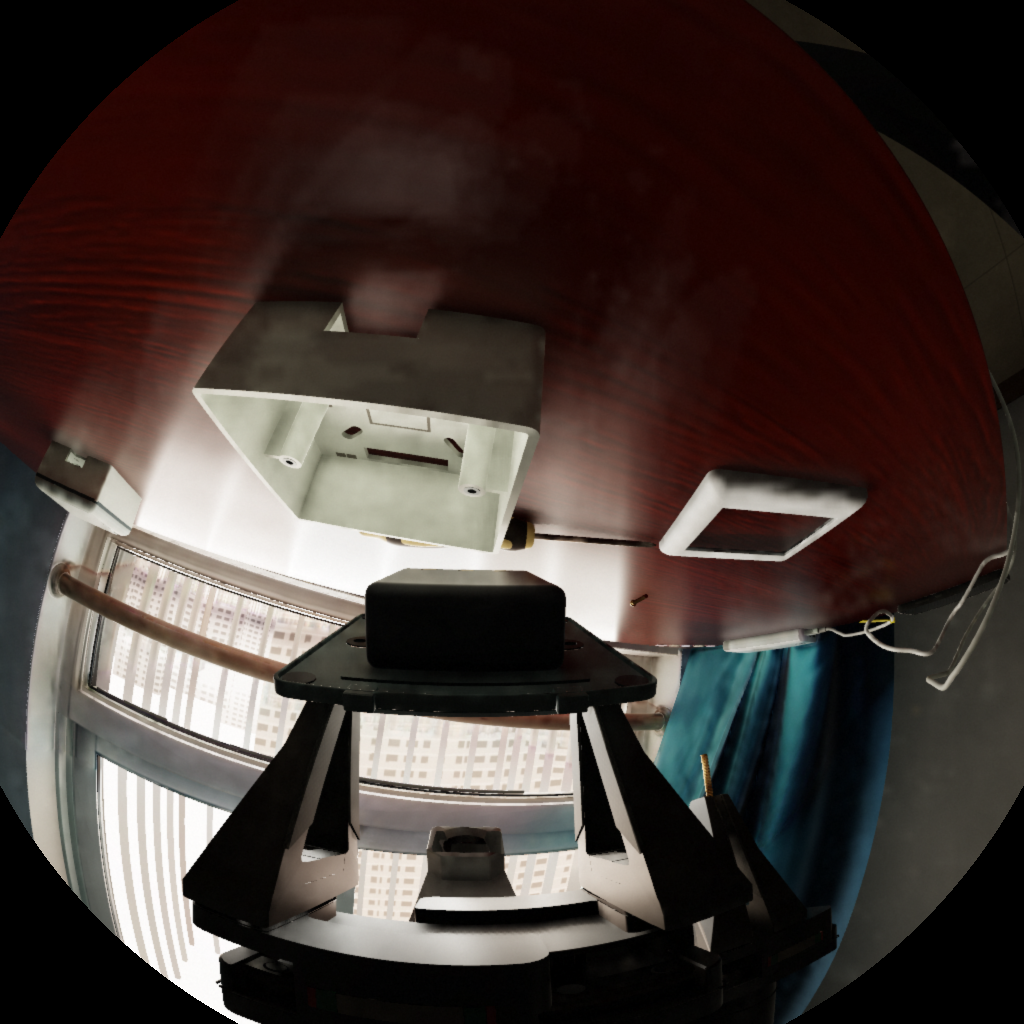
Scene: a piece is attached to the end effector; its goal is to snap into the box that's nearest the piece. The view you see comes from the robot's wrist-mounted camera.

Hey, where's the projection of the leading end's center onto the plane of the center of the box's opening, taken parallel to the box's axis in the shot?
(476, 507)
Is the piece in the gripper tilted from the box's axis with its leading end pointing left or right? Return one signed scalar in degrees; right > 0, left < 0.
-11
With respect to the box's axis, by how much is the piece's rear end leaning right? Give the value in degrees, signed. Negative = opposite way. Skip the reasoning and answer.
11
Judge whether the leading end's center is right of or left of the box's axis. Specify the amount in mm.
right, 32.7 mm
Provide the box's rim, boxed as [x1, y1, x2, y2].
[197, 392, 530, 552]
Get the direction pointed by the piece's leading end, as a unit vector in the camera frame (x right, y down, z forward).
[0.02, -1.00, 0.07]
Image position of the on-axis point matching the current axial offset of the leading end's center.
(353, 555)
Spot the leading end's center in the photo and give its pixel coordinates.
(465, 575)
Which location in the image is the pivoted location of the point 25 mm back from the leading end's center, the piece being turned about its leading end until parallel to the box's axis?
(452, 663)
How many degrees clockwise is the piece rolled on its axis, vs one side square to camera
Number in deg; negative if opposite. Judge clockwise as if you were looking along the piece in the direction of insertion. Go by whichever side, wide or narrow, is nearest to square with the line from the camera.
0
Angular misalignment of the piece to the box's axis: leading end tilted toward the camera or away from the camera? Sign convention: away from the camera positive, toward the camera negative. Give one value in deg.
-17
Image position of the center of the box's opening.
(370, 489)
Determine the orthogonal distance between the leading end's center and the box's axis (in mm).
33.1 mm
